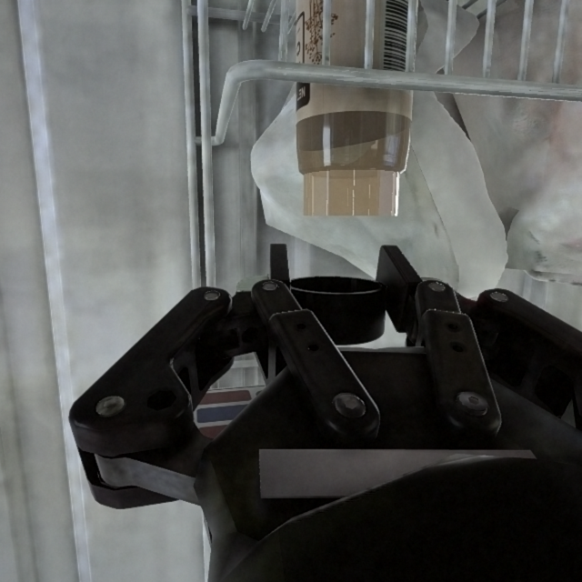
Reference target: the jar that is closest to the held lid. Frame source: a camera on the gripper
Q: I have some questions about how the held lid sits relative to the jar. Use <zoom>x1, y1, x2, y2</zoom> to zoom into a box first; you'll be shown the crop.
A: <zoom>210, 200, 430, 420</zoom>
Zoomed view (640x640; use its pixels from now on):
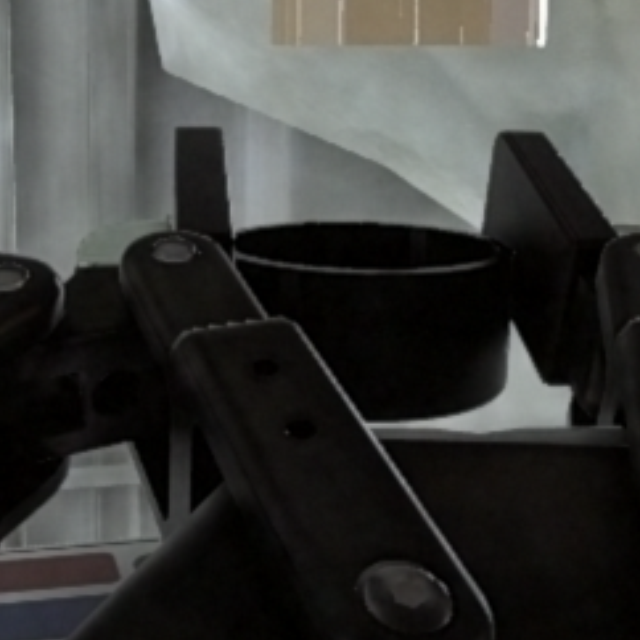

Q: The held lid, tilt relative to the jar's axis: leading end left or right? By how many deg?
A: 0°

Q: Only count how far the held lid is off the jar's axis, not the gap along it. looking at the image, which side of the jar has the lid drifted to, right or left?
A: left

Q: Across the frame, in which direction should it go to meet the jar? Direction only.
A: right
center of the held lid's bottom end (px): (360, 243)
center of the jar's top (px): (405, 47)
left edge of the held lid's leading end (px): (212, 238)
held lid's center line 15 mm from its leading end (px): (357, 342)
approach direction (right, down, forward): [0.01, -0.98, -0.20]
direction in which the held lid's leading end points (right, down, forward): [0.01, -0.98, -0.19]
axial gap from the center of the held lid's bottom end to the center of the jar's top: 28.2 mm
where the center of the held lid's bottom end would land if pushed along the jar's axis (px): (367, 46)
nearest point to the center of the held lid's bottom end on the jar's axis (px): (397, 243)
